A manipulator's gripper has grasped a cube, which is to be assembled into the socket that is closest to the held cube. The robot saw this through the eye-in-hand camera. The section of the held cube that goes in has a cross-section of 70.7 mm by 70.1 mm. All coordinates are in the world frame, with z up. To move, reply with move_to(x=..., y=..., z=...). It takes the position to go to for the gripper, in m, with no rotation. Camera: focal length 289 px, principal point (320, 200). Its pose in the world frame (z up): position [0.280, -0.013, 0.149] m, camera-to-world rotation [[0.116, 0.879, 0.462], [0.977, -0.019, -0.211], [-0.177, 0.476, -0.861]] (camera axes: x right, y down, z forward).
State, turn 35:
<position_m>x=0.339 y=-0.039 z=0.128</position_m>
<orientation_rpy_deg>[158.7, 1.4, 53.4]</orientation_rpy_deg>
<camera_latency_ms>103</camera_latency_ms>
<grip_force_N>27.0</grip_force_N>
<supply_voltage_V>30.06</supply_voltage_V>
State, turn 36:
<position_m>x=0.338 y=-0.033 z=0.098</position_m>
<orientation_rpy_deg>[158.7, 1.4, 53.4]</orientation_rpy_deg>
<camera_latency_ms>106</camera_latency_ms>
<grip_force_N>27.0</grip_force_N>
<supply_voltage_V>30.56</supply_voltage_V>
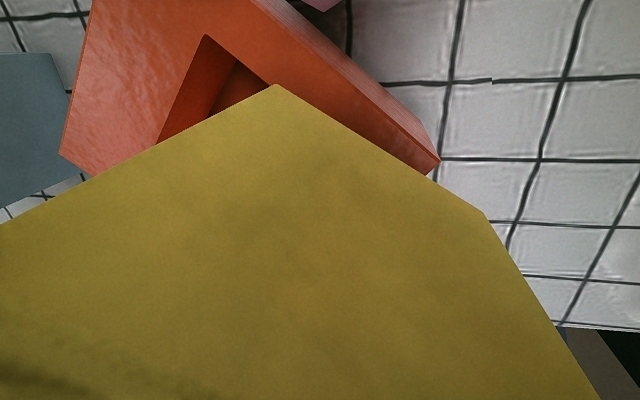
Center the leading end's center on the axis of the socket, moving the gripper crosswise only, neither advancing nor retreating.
move_to(x=0.324, y=-0.066, z=0.098)

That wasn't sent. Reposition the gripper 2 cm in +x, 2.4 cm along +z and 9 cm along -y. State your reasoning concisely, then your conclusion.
Now at x=0.338 y=-0.033 z=0.098
Move by x=0.020 y=-0.090 z=0.024
x: 0.338 + 0.020 = 0.358
y: -0.033 - 0.090 = -0.123
z: 0.098 + 0.024 = 0.122
Answer: move_to(x=0.358, y=-0.123, z=0.122)

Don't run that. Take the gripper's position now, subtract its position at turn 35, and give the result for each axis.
x=-0.001 y=0.006 z=-0.030
